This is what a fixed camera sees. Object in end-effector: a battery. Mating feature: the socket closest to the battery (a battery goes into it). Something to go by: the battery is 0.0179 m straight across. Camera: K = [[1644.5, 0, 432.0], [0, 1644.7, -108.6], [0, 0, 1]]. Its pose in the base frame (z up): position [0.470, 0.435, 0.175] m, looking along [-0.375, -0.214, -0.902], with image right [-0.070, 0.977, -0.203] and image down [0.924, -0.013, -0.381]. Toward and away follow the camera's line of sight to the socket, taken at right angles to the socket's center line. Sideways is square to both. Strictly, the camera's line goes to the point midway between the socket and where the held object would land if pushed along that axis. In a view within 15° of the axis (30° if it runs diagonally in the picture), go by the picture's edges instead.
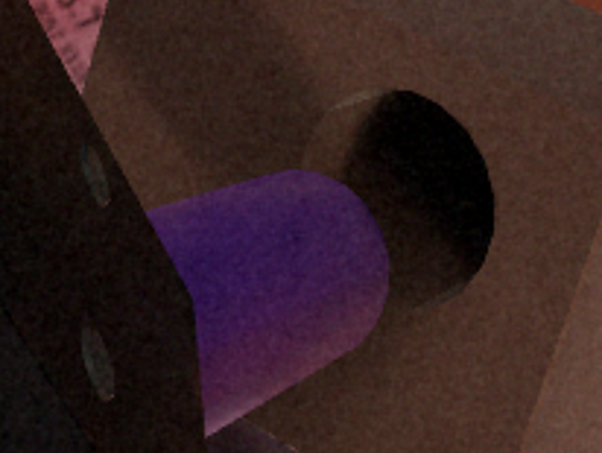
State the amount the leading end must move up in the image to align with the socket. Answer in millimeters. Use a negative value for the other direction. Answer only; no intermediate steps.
2.2
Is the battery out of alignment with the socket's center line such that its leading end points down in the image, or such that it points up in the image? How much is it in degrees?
0°
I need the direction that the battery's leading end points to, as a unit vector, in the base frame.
[-0.34, 0.12, -0.93]
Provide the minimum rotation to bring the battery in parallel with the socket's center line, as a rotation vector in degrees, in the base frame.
[9, 4, -3]
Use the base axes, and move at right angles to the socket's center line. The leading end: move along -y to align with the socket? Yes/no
No
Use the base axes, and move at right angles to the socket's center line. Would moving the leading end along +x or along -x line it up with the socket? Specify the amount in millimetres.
3.8 mm -x
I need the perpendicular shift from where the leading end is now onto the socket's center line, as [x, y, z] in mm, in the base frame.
[-3.8, 4.7, 3.2]
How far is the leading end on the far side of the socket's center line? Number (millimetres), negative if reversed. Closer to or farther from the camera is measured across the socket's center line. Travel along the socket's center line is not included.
6.5
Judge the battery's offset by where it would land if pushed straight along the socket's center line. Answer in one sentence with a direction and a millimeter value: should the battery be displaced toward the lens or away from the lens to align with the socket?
It should be displaced 6.5 mm toward the lens.
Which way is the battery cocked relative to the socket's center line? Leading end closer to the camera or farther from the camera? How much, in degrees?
10° farther
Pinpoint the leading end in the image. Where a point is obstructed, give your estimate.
x=303, y=264
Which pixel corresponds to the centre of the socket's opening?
x=393, y=199
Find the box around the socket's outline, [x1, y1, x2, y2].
[299, 88, 494, 310]
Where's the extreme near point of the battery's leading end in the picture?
x=385, y=229
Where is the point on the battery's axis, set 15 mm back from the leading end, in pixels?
x=232, y=295
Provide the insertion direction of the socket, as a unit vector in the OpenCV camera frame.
[0.47, -0.04, 0.88]
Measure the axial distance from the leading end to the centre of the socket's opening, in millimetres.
8.7
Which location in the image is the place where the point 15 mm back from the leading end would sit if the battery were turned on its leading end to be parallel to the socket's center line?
x=209, y=307
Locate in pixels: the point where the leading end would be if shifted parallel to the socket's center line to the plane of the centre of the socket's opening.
x=351, y=243
